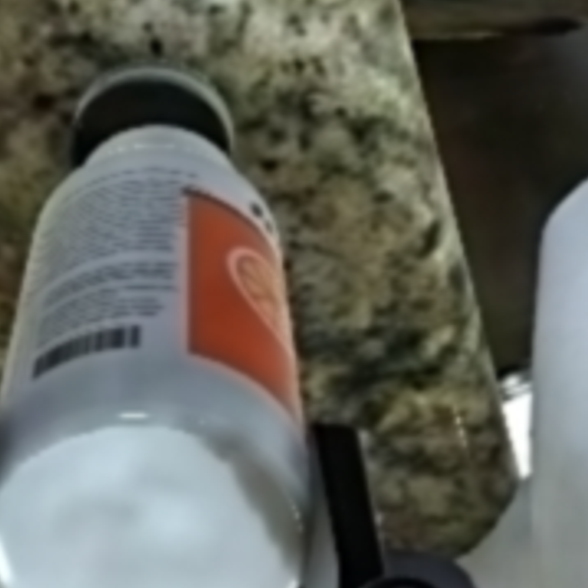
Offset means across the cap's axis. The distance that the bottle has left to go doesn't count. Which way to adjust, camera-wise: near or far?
Far.
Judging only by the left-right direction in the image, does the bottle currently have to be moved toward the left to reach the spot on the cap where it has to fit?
Yes
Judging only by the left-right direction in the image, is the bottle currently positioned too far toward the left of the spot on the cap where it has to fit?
No
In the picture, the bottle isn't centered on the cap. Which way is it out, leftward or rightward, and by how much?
Rightward, 4 mm
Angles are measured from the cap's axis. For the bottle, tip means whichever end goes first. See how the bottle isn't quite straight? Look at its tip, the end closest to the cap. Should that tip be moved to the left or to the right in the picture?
Right
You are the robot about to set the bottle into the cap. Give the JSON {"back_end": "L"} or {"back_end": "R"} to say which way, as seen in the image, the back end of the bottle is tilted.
{"back_end": "R"}
